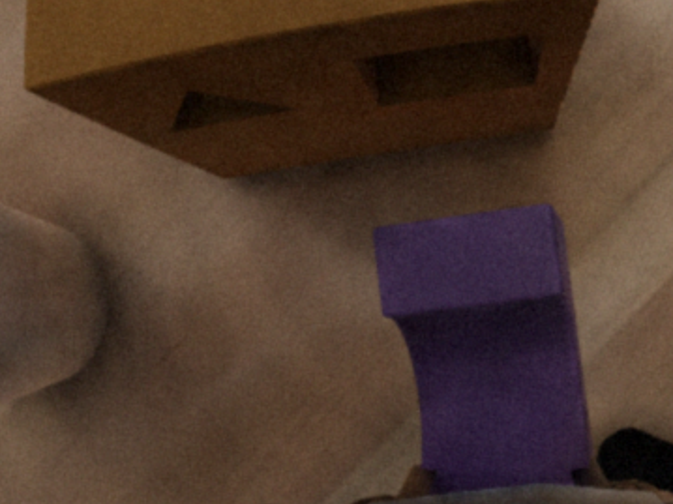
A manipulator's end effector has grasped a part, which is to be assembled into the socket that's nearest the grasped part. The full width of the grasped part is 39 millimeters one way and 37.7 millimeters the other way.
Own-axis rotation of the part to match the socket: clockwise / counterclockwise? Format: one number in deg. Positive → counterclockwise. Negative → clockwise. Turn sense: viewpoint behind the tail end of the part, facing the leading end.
-8
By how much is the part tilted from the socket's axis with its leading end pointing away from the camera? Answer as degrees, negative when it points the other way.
0
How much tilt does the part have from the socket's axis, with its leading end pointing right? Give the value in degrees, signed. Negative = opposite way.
1
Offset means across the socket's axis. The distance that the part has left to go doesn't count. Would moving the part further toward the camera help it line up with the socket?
Yes
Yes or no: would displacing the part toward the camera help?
Yes
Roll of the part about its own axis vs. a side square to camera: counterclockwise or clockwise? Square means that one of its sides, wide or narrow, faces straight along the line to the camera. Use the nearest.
Counterclockwise
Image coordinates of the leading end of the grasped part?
(475,222)
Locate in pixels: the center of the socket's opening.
(453,73)
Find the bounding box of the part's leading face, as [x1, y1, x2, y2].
[370, 201, 562, 237]
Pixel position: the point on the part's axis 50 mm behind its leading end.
(504,440)
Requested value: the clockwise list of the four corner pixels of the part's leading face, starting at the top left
(370,227), (552,201), (562,217), (415,237)
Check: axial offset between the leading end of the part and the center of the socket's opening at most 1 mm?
No
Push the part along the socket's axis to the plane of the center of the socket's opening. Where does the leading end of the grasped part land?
(455,80)
